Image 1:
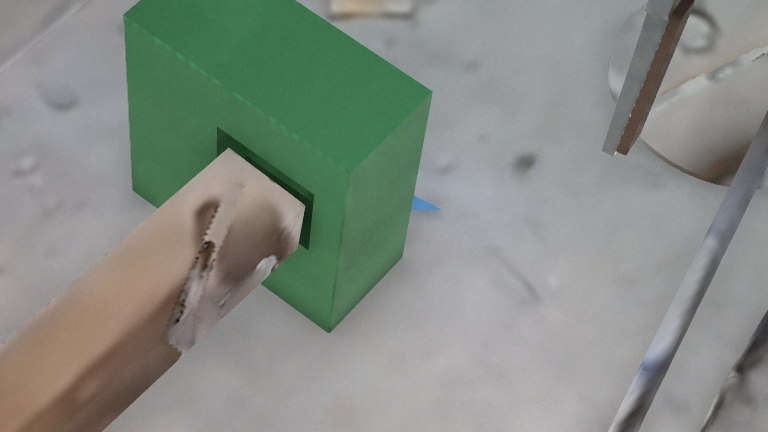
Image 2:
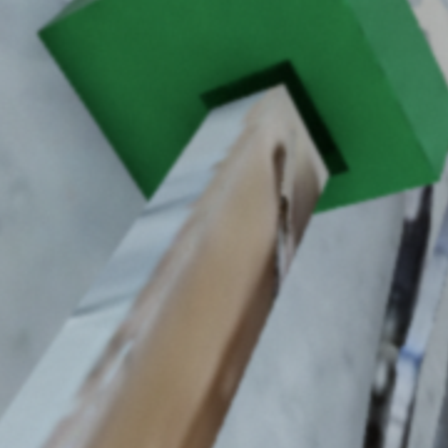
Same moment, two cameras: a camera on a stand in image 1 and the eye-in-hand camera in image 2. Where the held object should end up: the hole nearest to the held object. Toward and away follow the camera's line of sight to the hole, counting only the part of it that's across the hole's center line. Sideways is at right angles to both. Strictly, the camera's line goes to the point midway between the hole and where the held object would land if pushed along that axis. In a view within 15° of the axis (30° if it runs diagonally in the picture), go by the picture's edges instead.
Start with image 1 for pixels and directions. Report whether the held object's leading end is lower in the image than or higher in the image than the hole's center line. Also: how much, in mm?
Lower, 1.8 mm

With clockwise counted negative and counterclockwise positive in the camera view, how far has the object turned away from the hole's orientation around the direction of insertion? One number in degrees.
-2°

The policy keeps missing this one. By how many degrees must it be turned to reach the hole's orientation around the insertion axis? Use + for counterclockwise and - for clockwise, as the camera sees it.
2°

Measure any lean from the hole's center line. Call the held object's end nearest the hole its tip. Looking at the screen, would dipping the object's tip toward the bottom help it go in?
No

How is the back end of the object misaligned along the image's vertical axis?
Tilted up
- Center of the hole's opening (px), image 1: (263, 189)
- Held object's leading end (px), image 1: (264, 197)
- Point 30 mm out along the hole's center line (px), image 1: (186, 262)
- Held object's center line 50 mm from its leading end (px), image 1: (127, 314)
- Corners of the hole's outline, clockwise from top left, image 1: (217, 126), (314, 194), (308, 250), (215, 184)
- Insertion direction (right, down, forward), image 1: [0.61, -0.62, 0.49]
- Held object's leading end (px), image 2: (270, 140)
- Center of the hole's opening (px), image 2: (273, 132)
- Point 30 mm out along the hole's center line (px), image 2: (233, 202)
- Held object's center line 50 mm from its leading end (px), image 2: (198, 257)
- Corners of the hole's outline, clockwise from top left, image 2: (198, 95), (288, 58), (350, 170), (259, 197)
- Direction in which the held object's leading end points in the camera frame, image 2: [0.43, -0.56, 0.71]
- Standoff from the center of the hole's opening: 1.1 mm
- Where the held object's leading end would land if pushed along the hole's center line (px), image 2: (272, 138)
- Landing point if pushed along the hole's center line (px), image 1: (267, 194)
